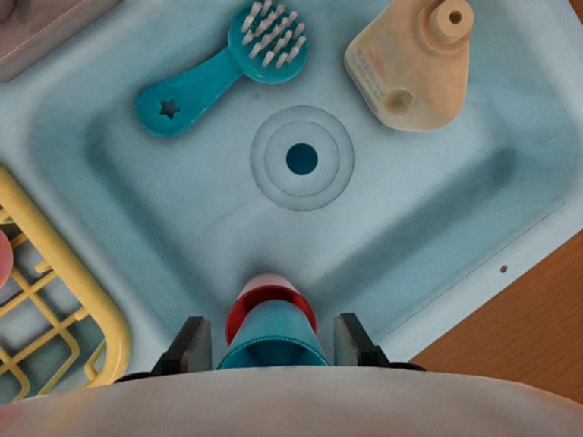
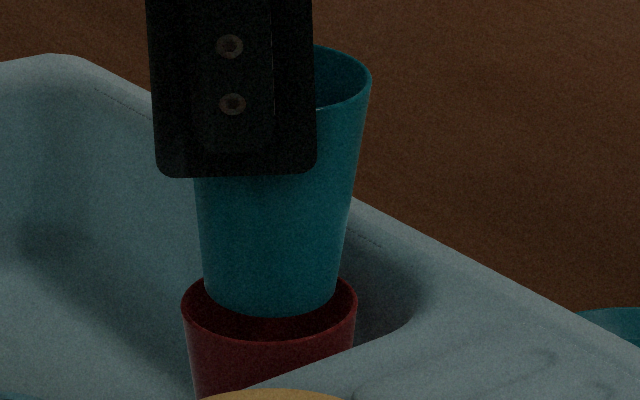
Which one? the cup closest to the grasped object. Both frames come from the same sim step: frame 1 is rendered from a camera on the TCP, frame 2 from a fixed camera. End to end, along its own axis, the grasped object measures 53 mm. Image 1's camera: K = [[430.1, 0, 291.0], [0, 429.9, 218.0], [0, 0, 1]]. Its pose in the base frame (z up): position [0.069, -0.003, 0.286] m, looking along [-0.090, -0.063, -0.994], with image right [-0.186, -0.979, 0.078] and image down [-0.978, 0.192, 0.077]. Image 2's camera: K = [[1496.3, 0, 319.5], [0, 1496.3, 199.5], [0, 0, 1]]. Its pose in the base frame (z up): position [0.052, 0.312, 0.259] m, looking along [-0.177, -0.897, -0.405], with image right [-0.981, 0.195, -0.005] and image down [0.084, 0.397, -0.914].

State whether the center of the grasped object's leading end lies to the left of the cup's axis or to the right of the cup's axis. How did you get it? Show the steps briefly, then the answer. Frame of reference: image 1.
Leading end at (276, 333), cup at (271, 330)
Gap along the axis ≈ 3.3 mm
Pushed straight in, it lands at (275, 330)
Its miss has a component of 4.4 px right
Scale that way ≈ 2.21 px/mm
Offset = 4.4 / 2.21 = 2.0 mm
Answer: right
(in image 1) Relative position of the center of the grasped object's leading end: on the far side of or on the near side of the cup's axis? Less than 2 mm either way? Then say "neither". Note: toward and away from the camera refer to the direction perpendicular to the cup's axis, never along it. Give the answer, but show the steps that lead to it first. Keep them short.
Image 1: leading end at (276, 333), cup at (271, 330)
Image 2: leading end at (269, 283), cup at (269, 300)
Let g be the gap along the axis, d the offset away from image 1's camera, and s the offset to the right in image 1
s ≈ 2.0 mm
In image 1 it looks 1.4 mm out along the axis: 0.33 g + 0.95 d - 0.01 s = 1.4
In image 2 it looks 3.9 mm out along the axis: 0.89 g + 0.03 d + 0.46 s = 3.9
Solving: g = 3.3 mm, d = 0.3 mm
Answer: neither
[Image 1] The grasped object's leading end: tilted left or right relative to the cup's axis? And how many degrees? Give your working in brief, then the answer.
Leading end at (276, 333)
30 mm back along its center line: (275, 364)
If it were straight, that would be at (279, 360)
The difference has a component of 4.8 px left
At about 2.66 px/mm, that's 4.8 / 2.66 = 1.8 mm
Its tail end leans asin(1.8 / 30) = 3° that way, so its leading end points right
Answer: right, 3°
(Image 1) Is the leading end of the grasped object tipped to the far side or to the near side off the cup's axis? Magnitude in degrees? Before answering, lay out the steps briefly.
If it were straight, the grasped object would be seen about 19° from end-on
It's seen about 22° from end-on
Its tail end leans 22 - 19 = 3° to the far side, so its leading end points to the near side
Answer: near side, 3°
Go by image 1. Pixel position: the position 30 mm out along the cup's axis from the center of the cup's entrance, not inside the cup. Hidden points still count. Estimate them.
(273, 356)
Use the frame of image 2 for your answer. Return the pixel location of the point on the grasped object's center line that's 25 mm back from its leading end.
(273, 188)
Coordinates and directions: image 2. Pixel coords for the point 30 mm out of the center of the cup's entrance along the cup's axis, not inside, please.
(266, 183)
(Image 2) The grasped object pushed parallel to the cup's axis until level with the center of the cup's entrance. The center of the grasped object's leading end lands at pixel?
(270, 296)
